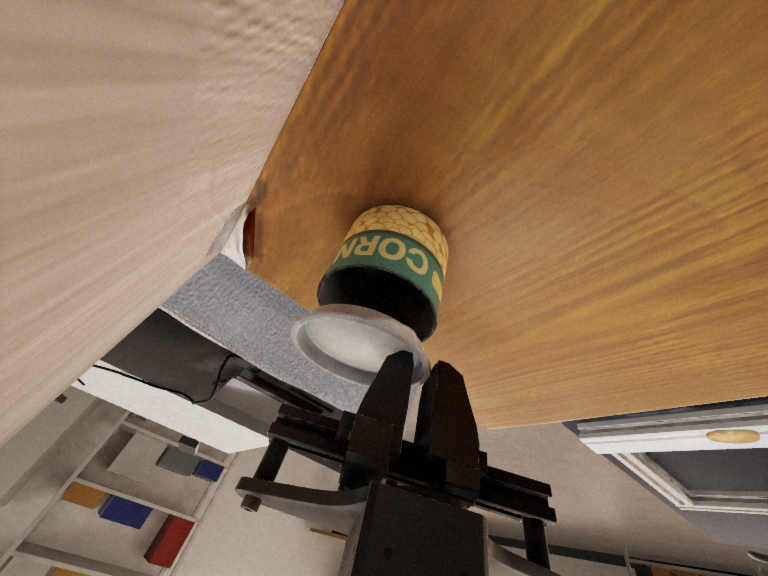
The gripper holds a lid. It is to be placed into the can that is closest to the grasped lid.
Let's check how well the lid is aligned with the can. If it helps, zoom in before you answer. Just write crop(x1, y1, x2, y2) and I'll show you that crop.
crop(260, 230, 490, 460)
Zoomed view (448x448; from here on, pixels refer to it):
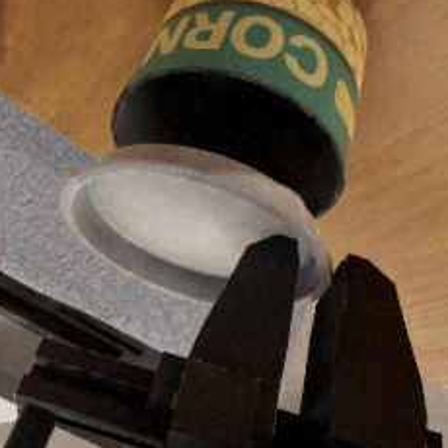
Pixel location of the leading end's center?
(201, 218)
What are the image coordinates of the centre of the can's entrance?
(224, 159)
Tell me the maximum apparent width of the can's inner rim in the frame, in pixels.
232 px
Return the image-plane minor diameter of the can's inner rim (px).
142 px
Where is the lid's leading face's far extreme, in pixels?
(185, 263)
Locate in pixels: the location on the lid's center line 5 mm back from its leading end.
(195, 236)
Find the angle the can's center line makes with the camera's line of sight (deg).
53 deg
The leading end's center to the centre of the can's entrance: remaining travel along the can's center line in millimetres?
19.6 mm
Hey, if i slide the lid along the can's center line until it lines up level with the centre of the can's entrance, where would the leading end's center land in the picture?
(223, 158)
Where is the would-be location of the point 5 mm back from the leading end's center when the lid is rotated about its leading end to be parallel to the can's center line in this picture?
(195, 235)
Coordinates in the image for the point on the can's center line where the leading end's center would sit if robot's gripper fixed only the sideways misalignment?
(203, 219)
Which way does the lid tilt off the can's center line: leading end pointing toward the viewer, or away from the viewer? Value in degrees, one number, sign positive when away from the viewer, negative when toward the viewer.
-4
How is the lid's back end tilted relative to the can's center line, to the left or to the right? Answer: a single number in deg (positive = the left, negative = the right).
-1
